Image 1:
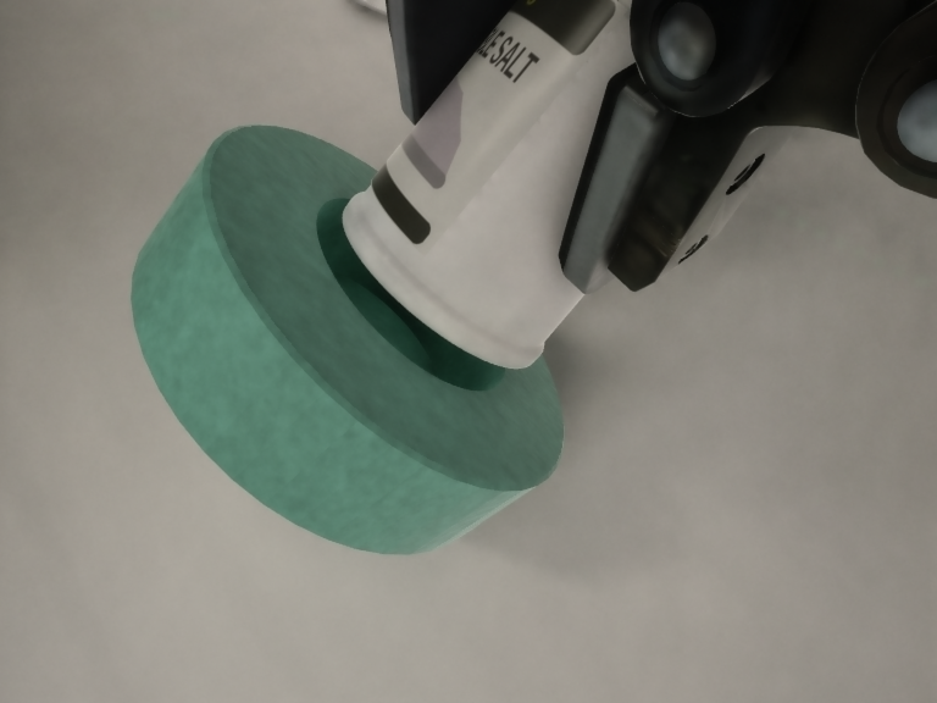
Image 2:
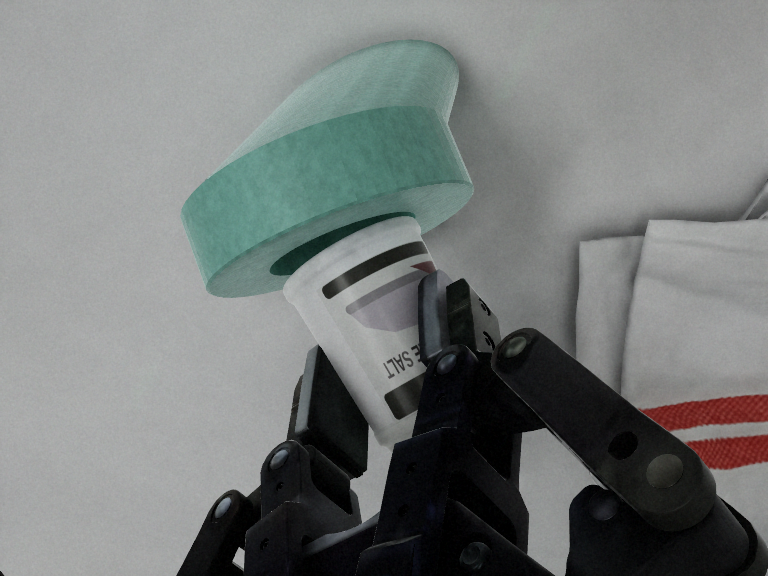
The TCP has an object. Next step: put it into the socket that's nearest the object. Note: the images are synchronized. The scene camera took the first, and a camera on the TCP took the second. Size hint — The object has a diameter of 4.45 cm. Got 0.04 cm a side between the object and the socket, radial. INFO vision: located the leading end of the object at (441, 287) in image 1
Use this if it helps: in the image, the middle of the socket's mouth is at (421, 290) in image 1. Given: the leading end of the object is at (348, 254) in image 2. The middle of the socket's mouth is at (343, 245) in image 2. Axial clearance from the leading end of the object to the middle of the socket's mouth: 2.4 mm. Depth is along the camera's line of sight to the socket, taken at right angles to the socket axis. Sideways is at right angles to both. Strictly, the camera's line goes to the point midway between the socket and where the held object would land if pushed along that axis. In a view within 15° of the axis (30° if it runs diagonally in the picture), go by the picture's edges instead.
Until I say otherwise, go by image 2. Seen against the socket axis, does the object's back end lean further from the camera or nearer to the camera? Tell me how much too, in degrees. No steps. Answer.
1° nearer
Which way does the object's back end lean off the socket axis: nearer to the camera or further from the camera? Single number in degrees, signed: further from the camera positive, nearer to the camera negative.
-1
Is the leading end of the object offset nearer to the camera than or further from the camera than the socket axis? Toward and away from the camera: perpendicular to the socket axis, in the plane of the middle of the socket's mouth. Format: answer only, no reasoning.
further
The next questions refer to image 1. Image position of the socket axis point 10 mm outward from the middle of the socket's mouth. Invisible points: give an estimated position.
(458, 254)
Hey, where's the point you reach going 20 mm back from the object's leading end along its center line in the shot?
(511, 204)
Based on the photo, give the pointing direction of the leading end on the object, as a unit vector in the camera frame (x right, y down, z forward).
[-0.64, 0.69, 0.34]
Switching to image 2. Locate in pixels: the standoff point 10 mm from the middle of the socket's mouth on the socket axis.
(356, 277)
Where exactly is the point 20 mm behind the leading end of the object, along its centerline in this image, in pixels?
(381, 313)
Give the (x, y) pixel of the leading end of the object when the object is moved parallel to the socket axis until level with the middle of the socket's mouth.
(345, 246)
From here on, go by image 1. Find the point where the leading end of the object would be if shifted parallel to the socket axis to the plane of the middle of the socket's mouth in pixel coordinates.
(432, 295)
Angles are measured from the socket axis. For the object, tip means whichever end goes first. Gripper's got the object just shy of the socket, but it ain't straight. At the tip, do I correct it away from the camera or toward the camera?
Away
